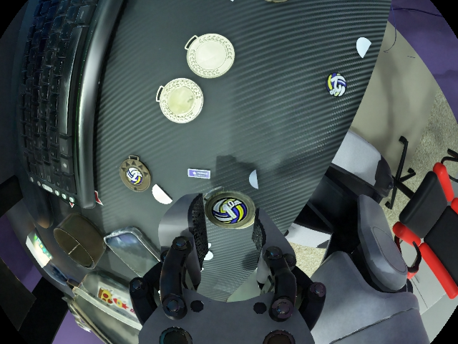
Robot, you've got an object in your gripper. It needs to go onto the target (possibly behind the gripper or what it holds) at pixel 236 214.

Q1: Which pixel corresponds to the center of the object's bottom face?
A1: [228, 208]

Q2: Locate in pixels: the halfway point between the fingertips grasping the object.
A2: [230, 210]

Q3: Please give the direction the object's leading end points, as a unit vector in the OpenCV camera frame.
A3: [0.03, -0.50, 0.86]

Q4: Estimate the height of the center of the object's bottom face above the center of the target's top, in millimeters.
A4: 30 mm

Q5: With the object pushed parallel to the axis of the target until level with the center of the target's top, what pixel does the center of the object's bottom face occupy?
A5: [229, 188]

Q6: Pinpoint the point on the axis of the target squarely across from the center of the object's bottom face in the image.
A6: [236, 235]

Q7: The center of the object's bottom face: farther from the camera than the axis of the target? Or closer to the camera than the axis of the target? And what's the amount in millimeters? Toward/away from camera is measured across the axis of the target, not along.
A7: closer, 30 mm

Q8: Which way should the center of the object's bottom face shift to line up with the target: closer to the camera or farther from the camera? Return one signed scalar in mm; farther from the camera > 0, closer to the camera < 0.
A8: 30

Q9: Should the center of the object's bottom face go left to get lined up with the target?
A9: no

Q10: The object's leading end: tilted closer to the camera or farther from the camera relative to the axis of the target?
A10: closer

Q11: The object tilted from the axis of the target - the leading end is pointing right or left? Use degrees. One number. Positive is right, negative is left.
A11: -1

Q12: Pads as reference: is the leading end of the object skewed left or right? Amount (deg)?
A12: Unclear from this view: probably between 22° left and 63° right. I'd look again from closer, or from another side.

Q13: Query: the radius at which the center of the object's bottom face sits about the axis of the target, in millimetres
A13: 30 mm
